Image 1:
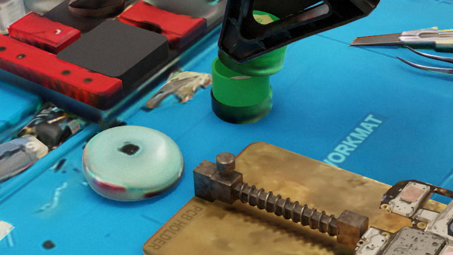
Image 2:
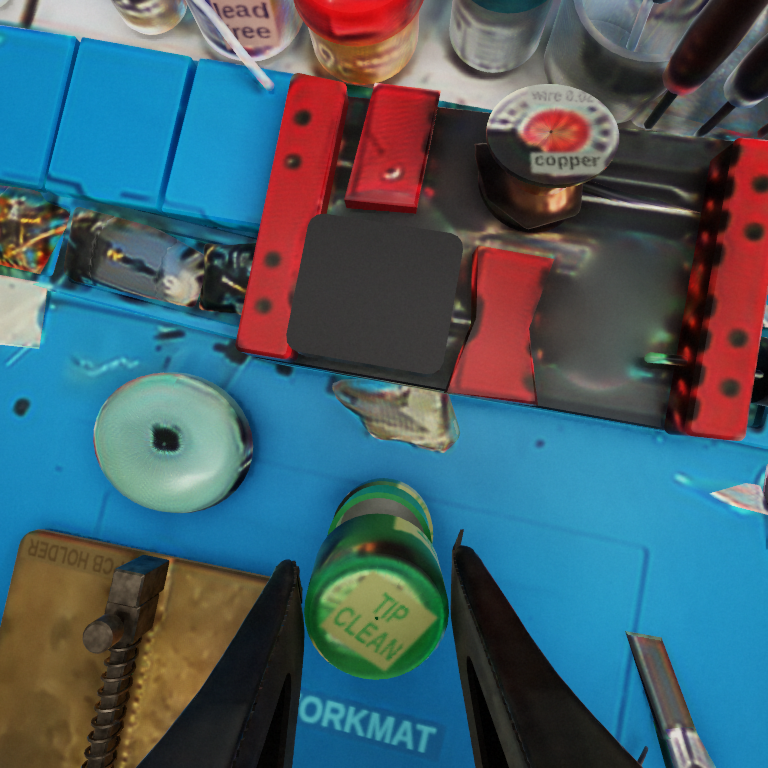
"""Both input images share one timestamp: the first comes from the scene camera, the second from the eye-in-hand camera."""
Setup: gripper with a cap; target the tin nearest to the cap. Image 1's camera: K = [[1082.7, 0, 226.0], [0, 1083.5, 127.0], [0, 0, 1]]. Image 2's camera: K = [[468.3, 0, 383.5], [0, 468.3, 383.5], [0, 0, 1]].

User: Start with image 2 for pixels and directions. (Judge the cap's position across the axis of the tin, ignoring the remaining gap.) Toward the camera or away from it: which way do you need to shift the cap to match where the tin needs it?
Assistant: Toward

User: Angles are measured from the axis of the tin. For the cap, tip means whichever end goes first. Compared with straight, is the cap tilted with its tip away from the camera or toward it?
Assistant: It's tilted with its tip toward the camera.

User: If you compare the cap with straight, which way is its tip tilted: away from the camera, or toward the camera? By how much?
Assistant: Toward the camera, 10 degrees

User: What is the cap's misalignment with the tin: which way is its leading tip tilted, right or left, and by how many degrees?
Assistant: Left, 6 degrees

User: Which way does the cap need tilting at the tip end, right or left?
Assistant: Right

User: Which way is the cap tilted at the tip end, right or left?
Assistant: Left
